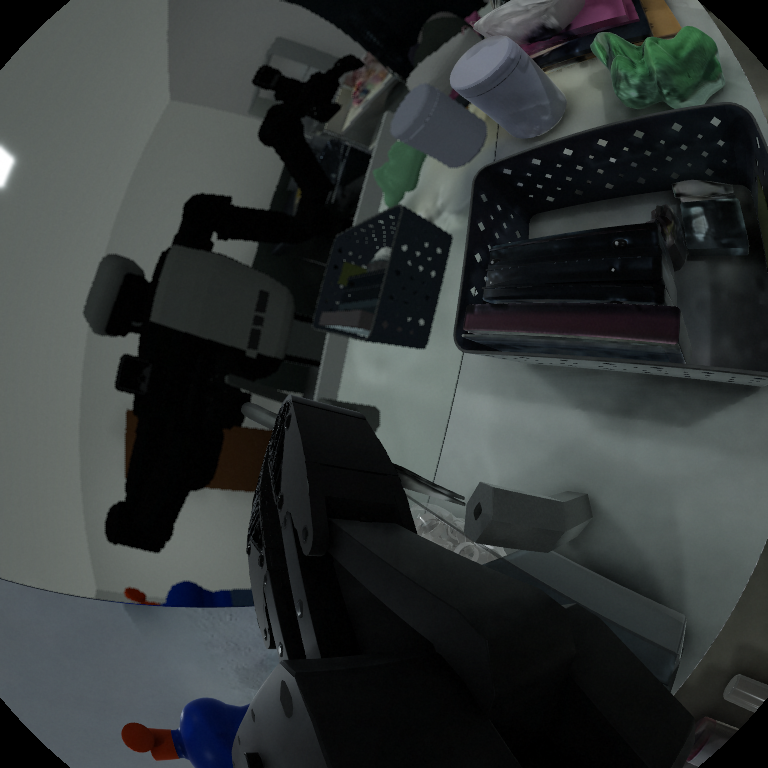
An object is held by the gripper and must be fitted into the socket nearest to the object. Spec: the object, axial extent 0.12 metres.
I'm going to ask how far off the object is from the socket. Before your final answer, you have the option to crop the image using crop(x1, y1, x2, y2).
crop(420, 470, 520, 570)
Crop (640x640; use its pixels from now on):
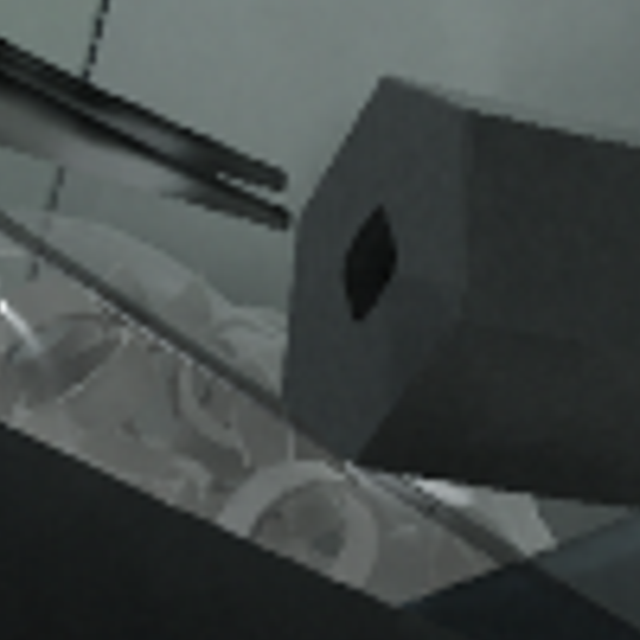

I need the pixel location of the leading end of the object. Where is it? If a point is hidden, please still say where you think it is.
(286, 201)

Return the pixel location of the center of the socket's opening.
(369, 264)

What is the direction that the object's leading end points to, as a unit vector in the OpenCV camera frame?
[0.91, 0.40, 0.05]

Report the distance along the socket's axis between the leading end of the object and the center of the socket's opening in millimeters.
9.7 mm

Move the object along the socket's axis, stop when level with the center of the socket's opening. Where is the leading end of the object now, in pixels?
(392, 224)

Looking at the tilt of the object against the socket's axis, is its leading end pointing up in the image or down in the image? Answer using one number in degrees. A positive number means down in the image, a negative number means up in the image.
7

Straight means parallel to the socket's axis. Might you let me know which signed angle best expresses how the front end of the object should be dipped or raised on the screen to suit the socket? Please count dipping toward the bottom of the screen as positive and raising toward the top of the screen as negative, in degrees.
-7°

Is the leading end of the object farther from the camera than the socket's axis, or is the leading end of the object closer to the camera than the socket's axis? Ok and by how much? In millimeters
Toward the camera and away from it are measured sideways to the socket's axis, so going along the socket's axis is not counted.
Closer, 2.6 mm

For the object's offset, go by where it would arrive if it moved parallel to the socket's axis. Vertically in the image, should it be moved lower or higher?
Lower

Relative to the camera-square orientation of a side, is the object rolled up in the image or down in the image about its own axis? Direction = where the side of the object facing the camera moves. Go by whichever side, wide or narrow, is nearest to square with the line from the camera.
Down

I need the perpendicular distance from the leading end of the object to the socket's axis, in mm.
4.4 mm
